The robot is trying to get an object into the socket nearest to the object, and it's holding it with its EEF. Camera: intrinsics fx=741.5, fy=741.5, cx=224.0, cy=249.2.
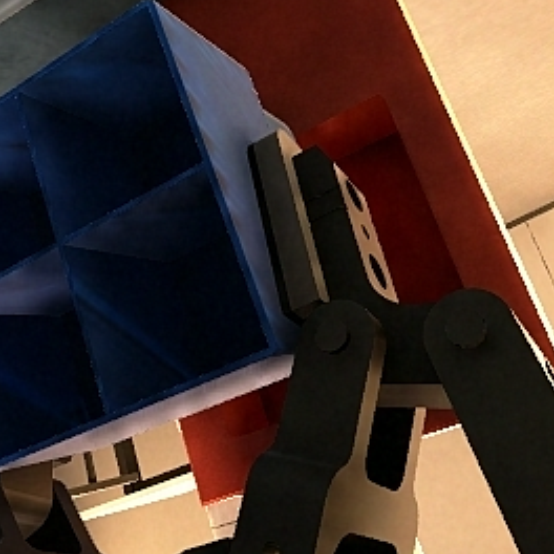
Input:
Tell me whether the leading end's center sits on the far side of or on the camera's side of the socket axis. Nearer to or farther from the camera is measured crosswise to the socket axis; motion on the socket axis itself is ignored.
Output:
Far side
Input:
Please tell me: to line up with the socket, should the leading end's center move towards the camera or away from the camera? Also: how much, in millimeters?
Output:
Towards, 18 mm
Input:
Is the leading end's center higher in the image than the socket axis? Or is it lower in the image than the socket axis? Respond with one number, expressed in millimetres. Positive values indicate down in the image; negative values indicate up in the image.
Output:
8
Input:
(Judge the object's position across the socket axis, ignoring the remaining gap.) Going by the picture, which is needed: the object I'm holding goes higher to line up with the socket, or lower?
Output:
higher
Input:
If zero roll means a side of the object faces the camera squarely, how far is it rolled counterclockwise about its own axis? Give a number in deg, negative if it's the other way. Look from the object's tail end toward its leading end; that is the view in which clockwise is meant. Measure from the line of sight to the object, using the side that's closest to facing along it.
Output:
32
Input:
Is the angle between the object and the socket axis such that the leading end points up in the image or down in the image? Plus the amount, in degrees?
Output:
Up, 4°
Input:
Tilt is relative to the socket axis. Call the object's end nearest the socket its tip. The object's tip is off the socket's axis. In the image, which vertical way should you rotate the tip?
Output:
Down
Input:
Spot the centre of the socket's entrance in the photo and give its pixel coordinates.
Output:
(305, 267)
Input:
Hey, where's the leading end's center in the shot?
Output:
(217, 270)
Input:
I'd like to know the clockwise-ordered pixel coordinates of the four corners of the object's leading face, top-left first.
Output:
(90, 212), (282, 105), (375, 342), (156, 428)
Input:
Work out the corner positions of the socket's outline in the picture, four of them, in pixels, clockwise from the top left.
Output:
(161, 204), (382, 92), (489, 348), (230, 440)
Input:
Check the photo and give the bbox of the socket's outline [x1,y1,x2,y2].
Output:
[161, 92, 489, 440]
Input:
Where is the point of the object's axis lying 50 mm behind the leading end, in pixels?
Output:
(92, 248)
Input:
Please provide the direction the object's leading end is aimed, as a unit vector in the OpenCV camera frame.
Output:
[0.45, 0.10, 0.88]
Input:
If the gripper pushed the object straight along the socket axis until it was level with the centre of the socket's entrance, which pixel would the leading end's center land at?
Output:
(231, 274)
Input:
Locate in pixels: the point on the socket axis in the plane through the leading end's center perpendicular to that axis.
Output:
(294, 262)
